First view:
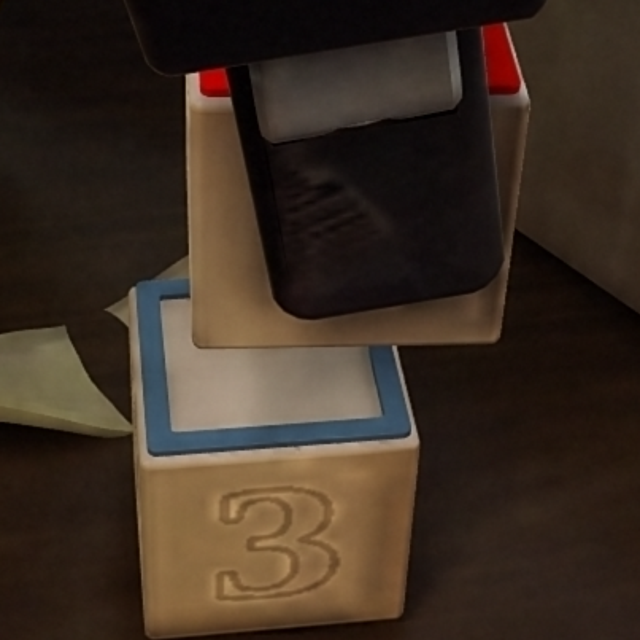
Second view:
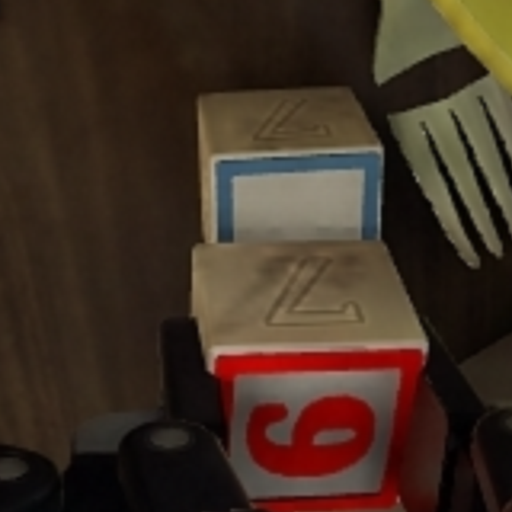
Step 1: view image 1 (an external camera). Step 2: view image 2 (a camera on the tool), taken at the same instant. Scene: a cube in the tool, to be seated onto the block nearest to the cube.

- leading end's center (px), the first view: (334, 254)
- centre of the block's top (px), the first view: (267, 352)
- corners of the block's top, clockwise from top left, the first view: (132, 279), (373, 265), (416, 432), (146, 452)
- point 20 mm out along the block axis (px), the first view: (270, 210)
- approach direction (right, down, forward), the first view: [-0.03, 0.80, 0.60]
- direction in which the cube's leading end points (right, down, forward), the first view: [-0.03, 0.80, 0.60]
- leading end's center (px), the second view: (282, 320)
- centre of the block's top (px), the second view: (298, 232)
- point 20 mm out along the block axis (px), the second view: (319, 292)
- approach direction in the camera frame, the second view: [-0.04, -0.49, 0.87]
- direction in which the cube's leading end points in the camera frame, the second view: [-0.03, -0.49, 0.87]
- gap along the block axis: 18.0 mm
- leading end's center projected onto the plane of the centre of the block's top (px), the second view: (267, 265)
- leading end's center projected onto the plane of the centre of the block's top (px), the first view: (328, 382)
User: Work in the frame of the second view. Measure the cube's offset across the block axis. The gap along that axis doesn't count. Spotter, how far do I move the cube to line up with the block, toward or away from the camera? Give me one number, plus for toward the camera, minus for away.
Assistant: +4.5 mm
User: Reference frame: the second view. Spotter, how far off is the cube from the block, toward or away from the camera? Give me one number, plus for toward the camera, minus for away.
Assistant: -4.5 mm
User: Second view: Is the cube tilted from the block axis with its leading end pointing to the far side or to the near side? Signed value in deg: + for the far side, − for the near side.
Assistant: 0
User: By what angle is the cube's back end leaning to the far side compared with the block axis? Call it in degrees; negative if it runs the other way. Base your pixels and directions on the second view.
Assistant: 0
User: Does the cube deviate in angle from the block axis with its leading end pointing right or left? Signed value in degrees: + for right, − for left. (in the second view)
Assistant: 0
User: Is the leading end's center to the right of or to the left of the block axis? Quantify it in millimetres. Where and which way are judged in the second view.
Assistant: 6.9 mm left
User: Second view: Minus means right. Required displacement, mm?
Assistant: -6.9 mm
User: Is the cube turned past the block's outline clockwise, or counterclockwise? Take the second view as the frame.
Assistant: clockwise
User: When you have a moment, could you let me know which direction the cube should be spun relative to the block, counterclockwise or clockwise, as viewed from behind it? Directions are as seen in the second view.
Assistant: Counterclockwise
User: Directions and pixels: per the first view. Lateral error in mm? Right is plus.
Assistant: 6.9 mm
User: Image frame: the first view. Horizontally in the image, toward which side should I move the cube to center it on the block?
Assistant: The left.
